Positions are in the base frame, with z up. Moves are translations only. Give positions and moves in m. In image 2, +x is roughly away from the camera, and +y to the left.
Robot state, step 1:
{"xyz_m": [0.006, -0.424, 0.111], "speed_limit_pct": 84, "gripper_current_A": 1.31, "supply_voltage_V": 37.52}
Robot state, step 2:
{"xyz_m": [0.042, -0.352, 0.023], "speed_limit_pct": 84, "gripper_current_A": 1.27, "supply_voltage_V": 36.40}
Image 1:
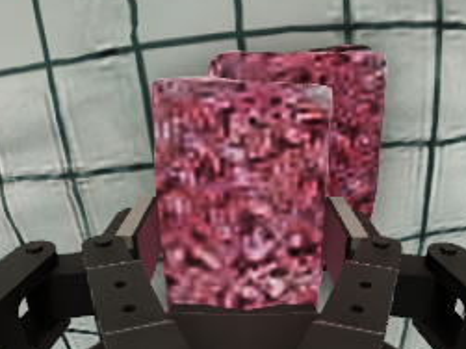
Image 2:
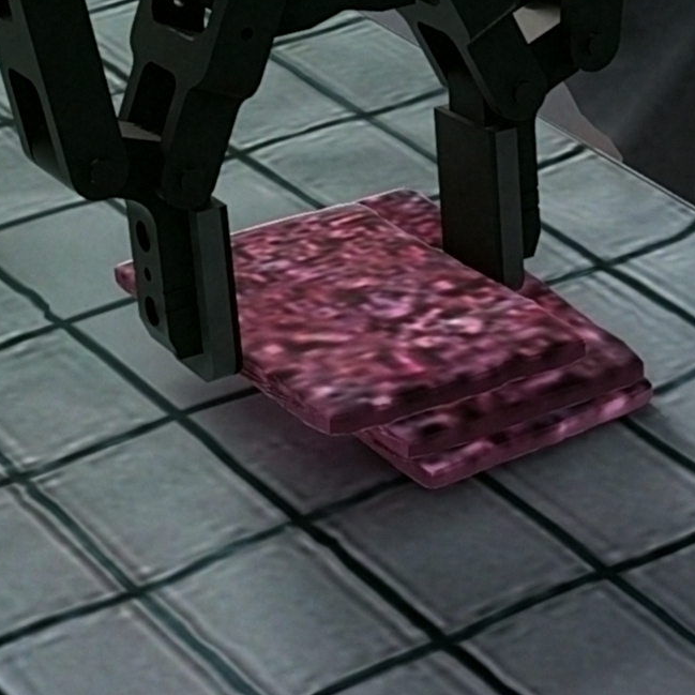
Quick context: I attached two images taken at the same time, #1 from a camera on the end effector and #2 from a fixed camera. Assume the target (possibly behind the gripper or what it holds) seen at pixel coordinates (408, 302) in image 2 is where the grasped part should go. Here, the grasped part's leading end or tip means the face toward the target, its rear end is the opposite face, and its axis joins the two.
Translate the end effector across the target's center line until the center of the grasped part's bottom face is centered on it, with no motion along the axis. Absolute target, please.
[0.063, -0.365, 0.023]
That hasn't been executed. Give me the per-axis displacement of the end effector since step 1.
[0.036, 0.072, -0.088]
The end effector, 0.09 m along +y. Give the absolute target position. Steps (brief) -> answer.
Now at [0.042, -0.352, 0.023]
Move by [0.000, 0.090, 0.000]
x: 0.042 + 0.000 = 0.042
y: -0.352 + 0.090 = -0.262
z: 0.023 + 0.000 = 0.023
=> [0.042, -0.262, 0.023]
